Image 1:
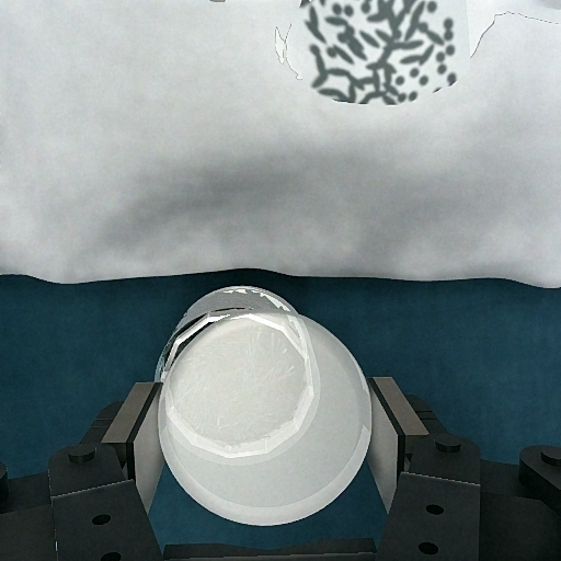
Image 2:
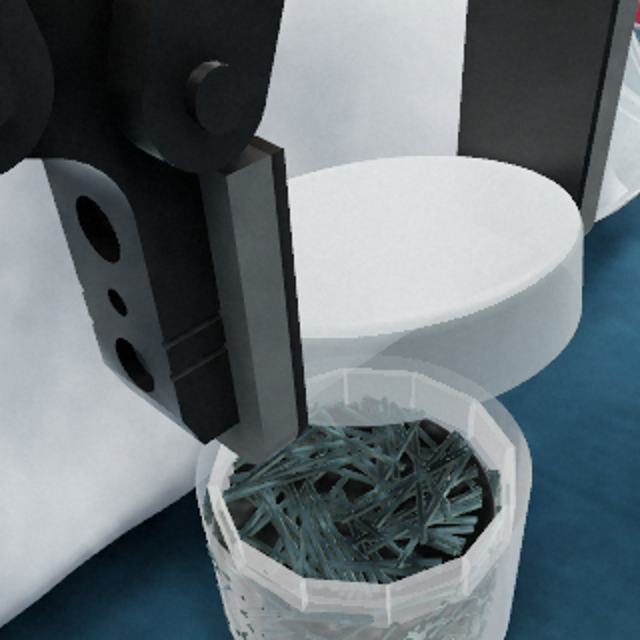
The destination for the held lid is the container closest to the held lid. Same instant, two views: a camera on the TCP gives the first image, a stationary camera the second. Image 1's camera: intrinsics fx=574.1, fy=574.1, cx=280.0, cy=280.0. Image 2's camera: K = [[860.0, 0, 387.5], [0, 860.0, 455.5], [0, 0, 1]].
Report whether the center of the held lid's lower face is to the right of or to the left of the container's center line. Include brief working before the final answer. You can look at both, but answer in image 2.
Leading end at (386, 310), container at (364, 466)
Gap along the axis ≈ 23.4 mm
Pushed straight on, it lands at (388, 429)
Its miss has a component of 24.8 px right
Scale that way ≈ 6.33 px/mm
Offset = 24.8 / 6.33 = 3.9 mm
=> Right

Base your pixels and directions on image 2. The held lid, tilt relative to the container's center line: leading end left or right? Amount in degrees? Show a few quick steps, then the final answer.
Leading end at (386, 310)
10 mm back along its center line: (377, 245)
If it were straight, that would be at (385, 249)
The difference has a component of 8.5 px left
At about 7.46 px/mm, that's 8.5 / 7.46 = 1.1 mm
Its back end leans asin(1.1 / 10) = 6° that way, so its leading end points right
=> Right, 6°

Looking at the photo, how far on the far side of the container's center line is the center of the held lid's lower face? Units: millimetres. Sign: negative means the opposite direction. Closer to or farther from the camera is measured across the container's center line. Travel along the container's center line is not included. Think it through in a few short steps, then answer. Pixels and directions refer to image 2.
Image 2: leading end at (386, 310), container at (364, 466)
Image 1: leading end at (265, 408), container at (237, 387)
Let g be the gap along the axis, d the offset away from image 2's camera, and s the offset to the right in image 2
s ≈ 3.9 mm
In image 2 it looks 21.9 mm out along the axis: 0.69 g + 0.73 d - 0.02 s = 21.9
In image 1 it looks 4.7 mm out along the axis: 0.36 g - 0.74 d + 0.57 s = 4.7
Solving: g = 23.4 mm, d = 8.0 mm
=> +8.0

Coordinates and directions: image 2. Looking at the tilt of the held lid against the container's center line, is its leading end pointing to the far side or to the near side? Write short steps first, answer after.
Leading end at (386, 310)
10 mm back along its center line: (377, 245)
If it were straight, that would be at (385, 249)
The difference has a component of 5.0 px to the far side
At about 4.1 px/mm, that's 5.0 / 4.1 = 1.2 mm
Its back end leans asin(1.2 / 10) = 7° that way, so its leading end points to the near side
=> Near side
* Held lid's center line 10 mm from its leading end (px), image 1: (265, 417)
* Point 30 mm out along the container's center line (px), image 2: (357, 307)
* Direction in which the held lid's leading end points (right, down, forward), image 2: [0.13, 0.77, 0.62]
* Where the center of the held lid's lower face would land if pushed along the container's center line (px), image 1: (265, 378)
